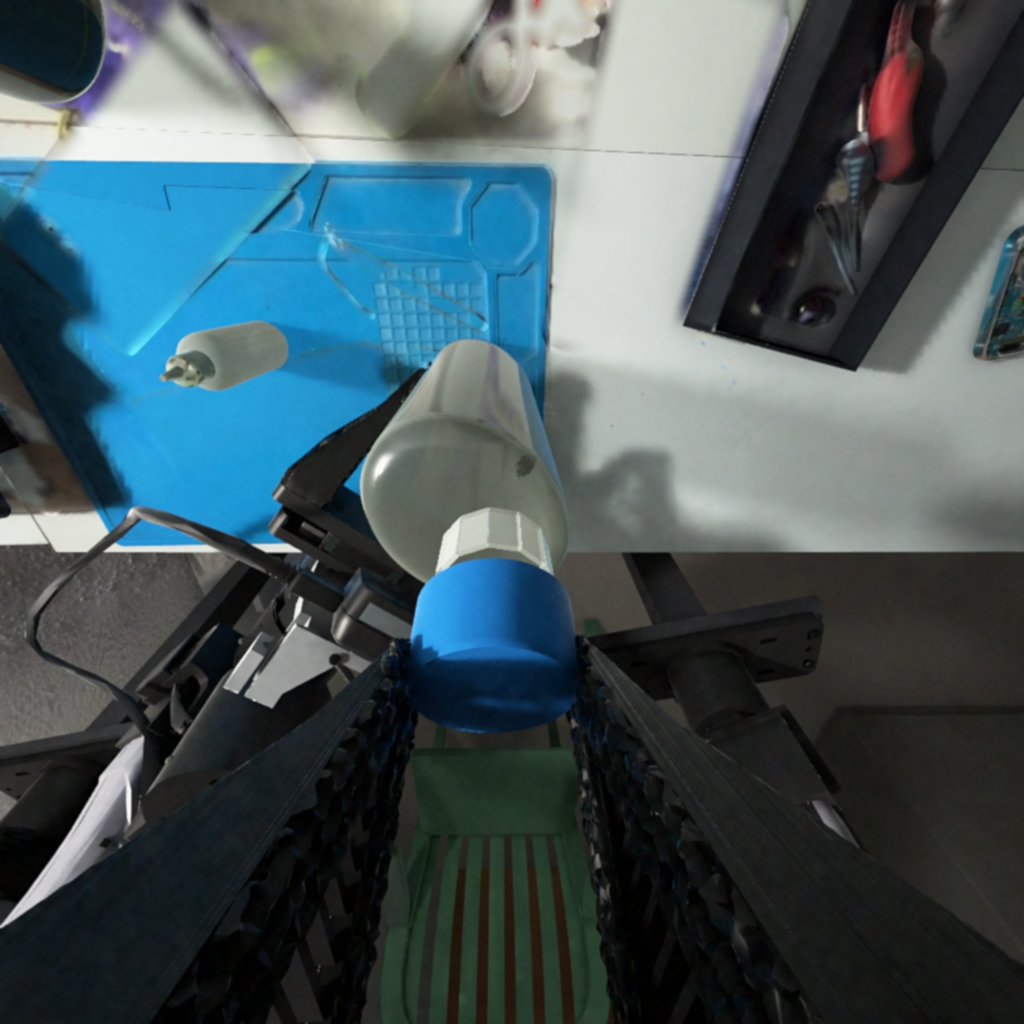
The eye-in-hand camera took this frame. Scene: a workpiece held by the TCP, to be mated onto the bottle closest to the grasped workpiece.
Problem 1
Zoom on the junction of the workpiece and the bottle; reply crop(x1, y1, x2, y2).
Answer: crop(370, 480, 640, 750)
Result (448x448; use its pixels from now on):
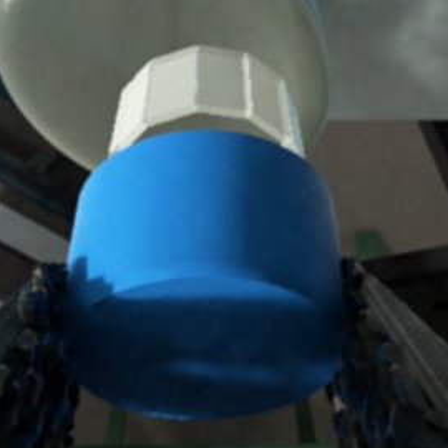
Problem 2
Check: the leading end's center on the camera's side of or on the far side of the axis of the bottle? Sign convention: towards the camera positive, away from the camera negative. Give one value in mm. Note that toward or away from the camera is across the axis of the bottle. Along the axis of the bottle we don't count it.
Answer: 0.0
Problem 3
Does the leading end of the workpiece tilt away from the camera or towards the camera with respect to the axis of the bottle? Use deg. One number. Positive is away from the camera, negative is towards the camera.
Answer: -9.5
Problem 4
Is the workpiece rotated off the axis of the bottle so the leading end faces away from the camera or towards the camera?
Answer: towards
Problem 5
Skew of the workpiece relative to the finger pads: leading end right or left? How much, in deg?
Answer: 0.2 degrees left
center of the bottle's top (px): (206, 189)
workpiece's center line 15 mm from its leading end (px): (205, 310)
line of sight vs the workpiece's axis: 52.9 degrees
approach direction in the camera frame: [-0.03, -0.50, 0.87]
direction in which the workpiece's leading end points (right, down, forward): [-0.03, -0.64, 0.77]
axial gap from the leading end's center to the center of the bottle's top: 6.6 mm
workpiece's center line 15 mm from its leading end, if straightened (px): (205, 298)
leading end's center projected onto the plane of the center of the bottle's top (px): (206, 189)
